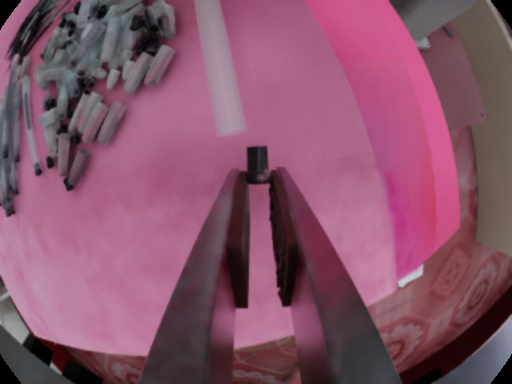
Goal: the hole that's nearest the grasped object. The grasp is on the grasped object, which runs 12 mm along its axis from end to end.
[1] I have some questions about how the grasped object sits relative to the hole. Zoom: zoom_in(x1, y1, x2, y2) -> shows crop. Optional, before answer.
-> zoom_in(220, 90, 330, 200)
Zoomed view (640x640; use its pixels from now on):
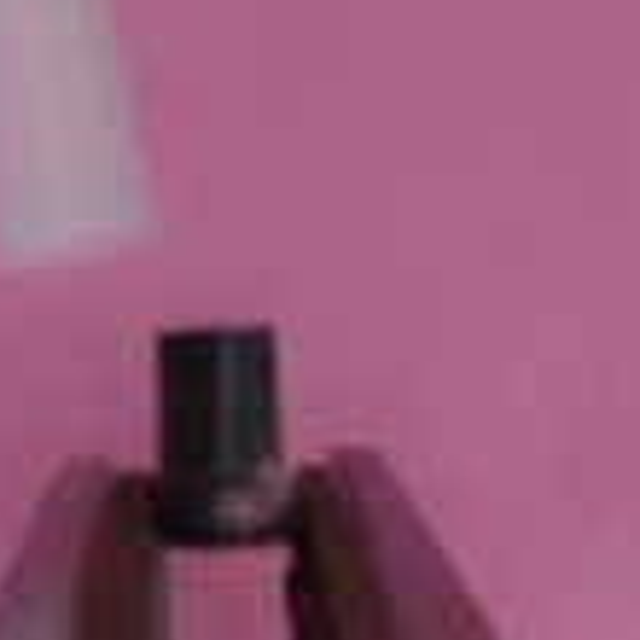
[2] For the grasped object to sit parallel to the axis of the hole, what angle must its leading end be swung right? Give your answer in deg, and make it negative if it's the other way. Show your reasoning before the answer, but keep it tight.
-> Leading end at (214, 331)
10 mm back along its center line: (223, 507)
If it were straight, that would be at (249, 504)
The difference has a component of 26.7 px left
At about 17.57 px/mm, that's 26.7 / 17.57 = 1.5 mm
Its rear end leans asin(1.5 / 10) = 9° that way, so its leading end points right
So: -9
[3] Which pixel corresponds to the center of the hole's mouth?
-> (70, 249)
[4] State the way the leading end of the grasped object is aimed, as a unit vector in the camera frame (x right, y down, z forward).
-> [-0.05, -0.99, -0.15]
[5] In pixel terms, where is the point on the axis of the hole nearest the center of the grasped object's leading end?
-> (91, 354)
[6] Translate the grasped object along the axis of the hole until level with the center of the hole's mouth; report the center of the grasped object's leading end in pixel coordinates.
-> (193, 230)
